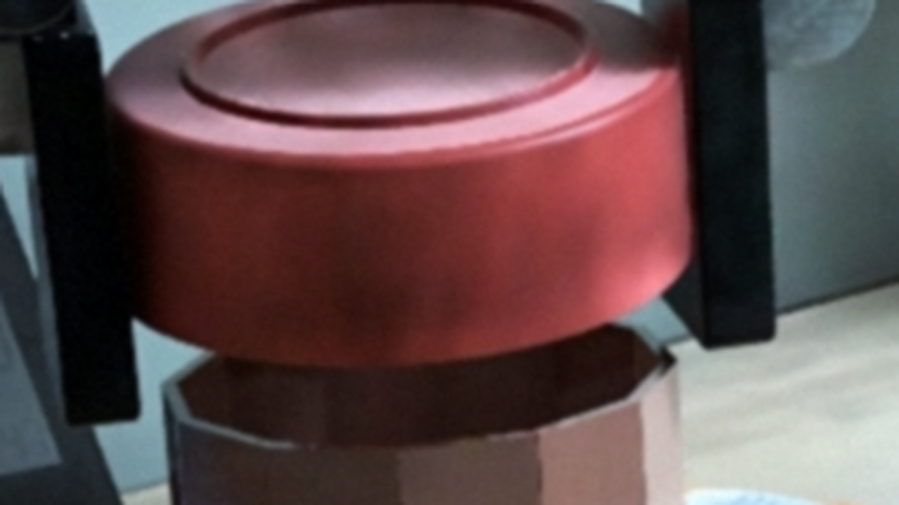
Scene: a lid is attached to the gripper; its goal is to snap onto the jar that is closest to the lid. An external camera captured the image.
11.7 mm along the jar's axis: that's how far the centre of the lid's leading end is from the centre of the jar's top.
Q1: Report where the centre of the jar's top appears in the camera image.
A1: [419, 370]

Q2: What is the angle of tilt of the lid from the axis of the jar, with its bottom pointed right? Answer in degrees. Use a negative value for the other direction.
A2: -0.9

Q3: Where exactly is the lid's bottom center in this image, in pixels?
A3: [400, 254]

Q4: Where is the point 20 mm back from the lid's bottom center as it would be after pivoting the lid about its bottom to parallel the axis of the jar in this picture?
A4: [384, 51]

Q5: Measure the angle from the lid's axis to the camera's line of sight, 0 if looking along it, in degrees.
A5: 69.2 degrees

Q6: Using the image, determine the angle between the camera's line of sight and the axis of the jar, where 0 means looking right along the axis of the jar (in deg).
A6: 73.6 degrees

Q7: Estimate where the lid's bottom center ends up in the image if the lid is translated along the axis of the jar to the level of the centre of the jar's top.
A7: [409, 371]

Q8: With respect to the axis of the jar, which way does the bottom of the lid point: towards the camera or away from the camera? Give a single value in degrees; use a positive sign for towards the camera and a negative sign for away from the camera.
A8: -6.1

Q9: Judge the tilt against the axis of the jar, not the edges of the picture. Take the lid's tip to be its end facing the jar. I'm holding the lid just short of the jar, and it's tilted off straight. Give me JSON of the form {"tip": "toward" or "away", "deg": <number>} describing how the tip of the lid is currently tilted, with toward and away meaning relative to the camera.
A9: {"tip": "away", "deg": 6.1}

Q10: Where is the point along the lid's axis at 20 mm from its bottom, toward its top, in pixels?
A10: [388, 56]

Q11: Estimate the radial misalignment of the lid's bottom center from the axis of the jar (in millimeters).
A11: 0.9 mm
